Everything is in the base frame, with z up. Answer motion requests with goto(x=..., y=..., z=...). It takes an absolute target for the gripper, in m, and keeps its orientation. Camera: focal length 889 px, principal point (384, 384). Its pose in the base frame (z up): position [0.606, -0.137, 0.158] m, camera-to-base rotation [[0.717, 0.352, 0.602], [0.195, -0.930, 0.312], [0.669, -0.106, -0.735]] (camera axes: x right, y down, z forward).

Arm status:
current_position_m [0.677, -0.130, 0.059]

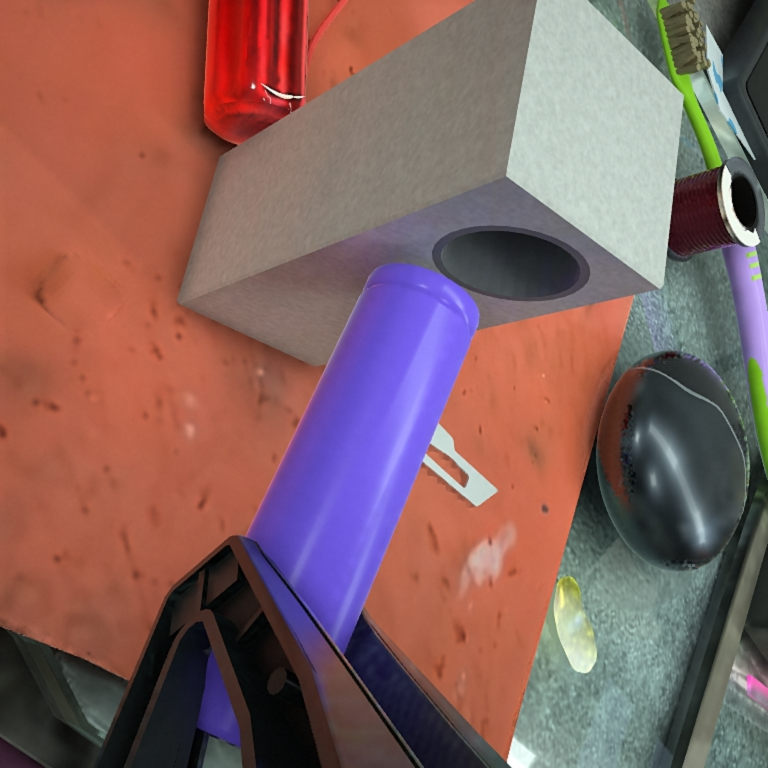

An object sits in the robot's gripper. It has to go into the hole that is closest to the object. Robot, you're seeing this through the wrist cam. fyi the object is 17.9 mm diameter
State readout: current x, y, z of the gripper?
[0.677, -0.130, 0.059]
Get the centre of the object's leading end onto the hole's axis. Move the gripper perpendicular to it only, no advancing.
goto(x=0.681, y=-0.130, z=0.071)
